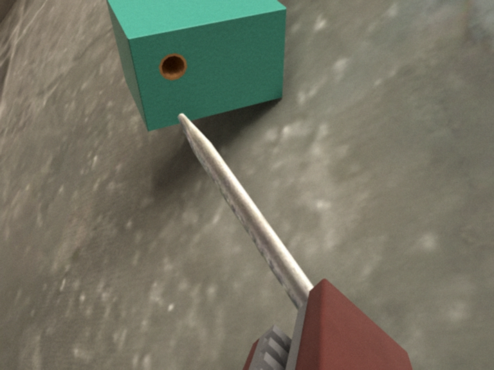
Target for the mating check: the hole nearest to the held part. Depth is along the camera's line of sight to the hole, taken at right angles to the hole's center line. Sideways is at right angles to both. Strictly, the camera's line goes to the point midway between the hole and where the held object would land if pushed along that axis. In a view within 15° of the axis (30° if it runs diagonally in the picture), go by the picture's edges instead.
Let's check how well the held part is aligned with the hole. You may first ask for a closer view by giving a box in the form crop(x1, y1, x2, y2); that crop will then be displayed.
crop(100, 40, 250, 190)
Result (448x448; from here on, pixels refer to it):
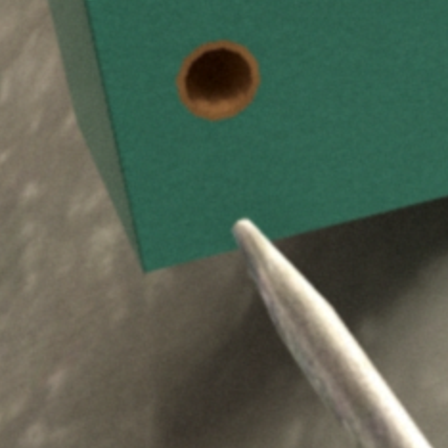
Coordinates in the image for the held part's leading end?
(242, 228)
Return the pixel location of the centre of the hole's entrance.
(218, 80)
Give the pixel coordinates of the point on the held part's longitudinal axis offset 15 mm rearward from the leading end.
(311, 328)
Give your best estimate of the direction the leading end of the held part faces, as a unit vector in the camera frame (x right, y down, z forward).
[-0.49, -0.67, 0.56]
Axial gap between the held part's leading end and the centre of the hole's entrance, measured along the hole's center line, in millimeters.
27.0 mm
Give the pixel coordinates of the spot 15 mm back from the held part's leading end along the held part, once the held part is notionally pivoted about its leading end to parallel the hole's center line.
(293, 319)
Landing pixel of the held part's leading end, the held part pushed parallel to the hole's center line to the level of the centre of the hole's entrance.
(168, 96)
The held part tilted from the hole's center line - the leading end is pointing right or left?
left
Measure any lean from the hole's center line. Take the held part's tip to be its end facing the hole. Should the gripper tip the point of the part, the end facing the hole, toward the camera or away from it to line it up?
Away from it
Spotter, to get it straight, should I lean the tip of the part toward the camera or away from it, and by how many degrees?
Away from the camera, 8°
